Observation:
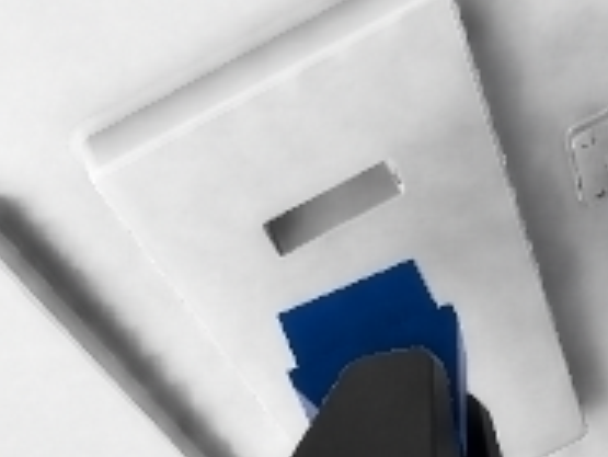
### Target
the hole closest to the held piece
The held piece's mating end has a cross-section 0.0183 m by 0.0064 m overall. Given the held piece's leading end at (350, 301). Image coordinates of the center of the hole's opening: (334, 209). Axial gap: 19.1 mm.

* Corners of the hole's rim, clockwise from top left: (262, 224), (390, 158), (405, 193), (281, 257)
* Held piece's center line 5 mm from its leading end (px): (363, 330)
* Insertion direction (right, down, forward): [-0.33, -0.75, 0.58]
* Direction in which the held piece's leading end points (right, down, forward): [-0.32, -0.76, 0.56]
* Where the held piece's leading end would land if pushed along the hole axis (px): (302, 202)

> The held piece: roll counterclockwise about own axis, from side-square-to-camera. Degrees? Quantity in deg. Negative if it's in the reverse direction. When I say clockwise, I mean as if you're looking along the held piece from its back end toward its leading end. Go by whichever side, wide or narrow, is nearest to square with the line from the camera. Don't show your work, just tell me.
-3

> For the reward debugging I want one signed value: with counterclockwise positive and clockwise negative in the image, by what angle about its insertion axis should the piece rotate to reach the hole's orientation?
6°

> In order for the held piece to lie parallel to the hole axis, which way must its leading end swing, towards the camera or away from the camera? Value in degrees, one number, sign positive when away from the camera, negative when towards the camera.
1

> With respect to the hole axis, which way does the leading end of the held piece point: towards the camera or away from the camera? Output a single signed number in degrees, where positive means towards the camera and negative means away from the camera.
1

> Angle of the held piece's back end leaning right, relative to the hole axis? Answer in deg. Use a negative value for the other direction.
-1

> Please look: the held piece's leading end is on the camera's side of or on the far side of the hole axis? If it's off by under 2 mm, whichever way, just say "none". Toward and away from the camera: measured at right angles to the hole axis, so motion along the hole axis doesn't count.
Camera's side
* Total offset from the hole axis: 5.3 mm
